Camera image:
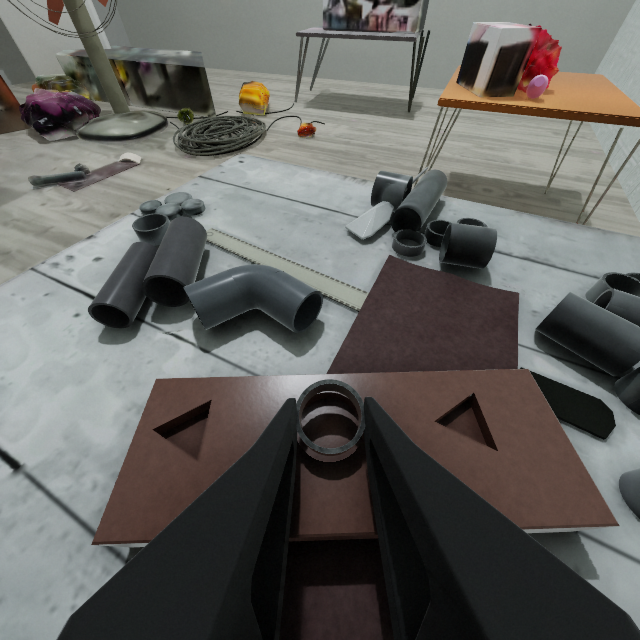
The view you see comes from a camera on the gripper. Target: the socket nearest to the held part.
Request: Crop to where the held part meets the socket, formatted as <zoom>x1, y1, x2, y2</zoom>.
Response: <zoom>280, 360, 400, 480</zoom>
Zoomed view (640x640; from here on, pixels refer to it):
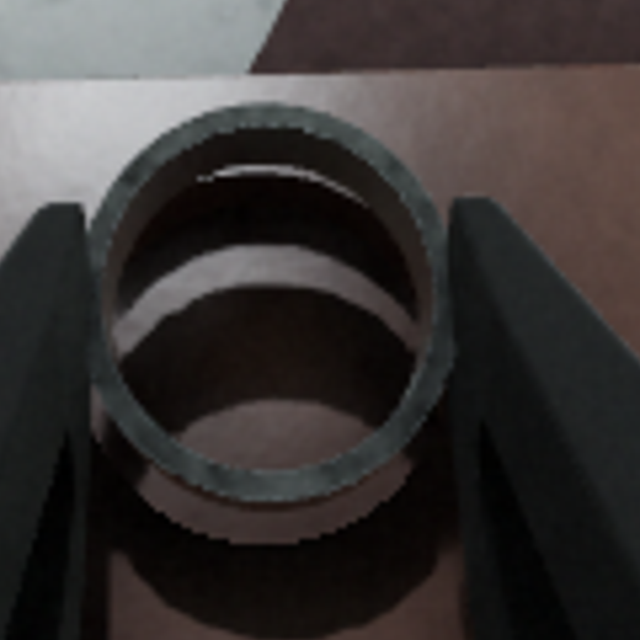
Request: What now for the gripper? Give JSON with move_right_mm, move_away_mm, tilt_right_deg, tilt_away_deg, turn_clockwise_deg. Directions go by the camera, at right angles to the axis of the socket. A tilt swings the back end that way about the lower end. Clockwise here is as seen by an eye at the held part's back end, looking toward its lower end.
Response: {"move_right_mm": -0.2, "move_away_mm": -1.0, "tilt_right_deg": 0, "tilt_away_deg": 11, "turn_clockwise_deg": 0}
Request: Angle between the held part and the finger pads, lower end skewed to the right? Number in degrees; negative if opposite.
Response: 0.4
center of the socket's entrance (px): (261, 343)
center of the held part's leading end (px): (266, 317)
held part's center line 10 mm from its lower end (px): (267, 291)
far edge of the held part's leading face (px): (276, 143)
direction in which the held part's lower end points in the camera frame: [0.02, 0.49, 0.87]
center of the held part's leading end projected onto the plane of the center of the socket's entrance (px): (265, 330)
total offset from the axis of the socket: 1.0 mm
